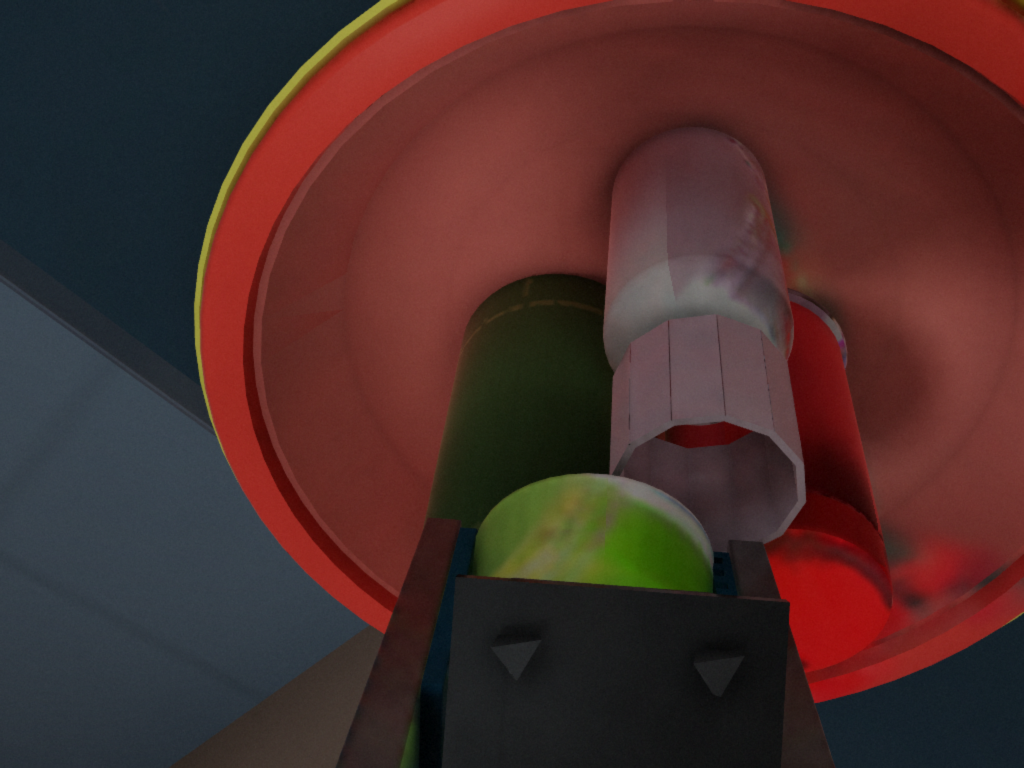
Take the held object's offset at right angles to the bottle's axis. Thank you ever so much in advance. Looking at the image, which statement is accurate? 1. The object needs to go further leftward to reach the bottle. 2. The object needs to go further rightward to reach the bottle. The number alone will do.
2

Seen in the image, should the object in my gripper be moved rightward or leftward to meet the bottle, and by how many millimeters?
Rightward, 20 mm

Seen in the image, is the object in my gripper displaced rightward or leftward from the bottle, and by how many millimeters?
Leftward, 20 mm

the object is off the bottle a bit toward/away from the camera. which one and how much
away, 2 mm

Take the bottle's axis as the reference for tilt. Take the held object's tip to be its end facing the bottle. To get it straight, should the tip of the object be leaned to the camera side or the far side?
Lean it 2° to the far side.

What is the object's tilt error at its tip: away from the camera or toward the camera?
The tip is off by 2° toward the camera.
